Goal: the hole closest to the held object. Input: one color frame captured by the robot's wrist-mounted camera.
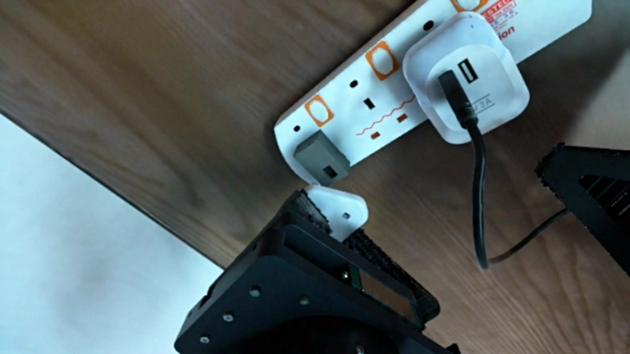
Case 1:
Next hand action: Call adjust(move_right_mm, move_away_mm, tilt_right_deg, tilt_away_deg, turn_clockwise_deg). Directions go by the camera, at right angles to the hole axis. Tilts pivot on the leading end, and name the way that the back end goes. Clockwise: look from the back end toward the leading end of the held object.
adjust(8.3, -4.9, -1, 1, 15)
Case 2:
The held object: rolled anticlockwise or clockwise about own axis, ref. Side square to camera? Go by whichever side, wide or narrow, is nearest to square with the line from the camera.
Clockwise
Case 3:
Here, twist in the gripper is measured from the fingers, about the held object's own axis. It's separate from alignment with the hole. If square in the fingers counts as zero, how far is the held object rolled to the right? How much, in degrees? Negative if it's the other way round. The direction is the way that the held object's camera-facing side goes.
-5.2
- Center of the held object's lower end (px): [315, 184]
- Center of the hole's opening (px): [330, 172]
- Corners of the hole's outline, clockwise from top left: [322, 169], [329, 165], [338, 174], [331, 179]
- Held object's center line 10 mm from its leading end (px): [313, 192]
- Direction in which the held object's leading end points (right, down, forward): [0.15, -0.57, 0.81]
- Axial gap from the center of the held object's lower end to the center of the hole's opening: 11.9 mm
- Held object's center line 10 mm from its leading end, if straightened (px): [313, 193]
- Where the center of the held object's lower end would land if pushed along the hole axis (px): [318, 174]
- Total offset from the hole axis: 9.6 mm
